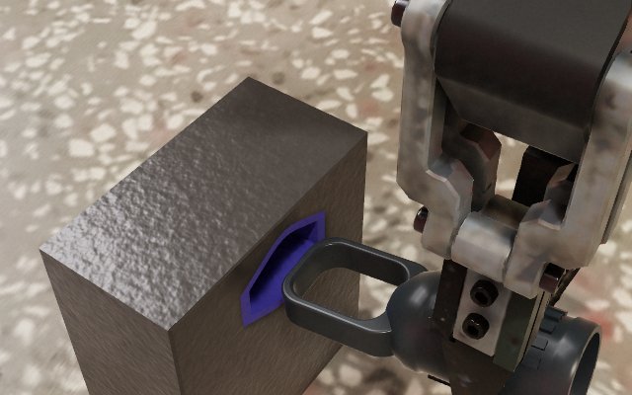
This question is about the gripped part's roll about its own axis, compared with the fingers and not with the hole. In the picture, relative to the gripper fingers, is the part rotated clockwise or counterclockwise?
It's rotated counterclockwise.
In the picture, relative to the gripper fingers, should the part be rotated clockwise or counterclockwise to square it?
It should be rotated clockwise.
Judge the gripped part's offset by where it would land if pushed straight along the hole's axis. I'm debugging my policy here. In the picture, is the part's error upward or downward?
Upward
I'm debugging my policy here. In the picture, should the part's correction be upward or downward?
Downward
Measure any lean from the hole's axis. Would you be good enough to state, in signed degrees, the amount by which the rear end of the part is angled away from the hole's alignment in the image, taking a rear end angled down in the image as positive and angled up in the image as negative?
-8°
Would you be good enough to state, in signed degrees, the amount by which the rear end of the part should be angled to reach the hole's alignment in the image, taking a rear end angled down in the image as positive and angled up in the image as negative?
+8°
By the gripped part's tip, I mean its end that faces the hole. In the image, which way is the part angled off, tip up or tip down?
Tip down
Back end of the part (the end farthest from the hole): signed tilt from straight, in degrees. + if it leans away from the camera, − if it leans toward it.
-6°
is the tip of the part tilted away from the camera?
yes
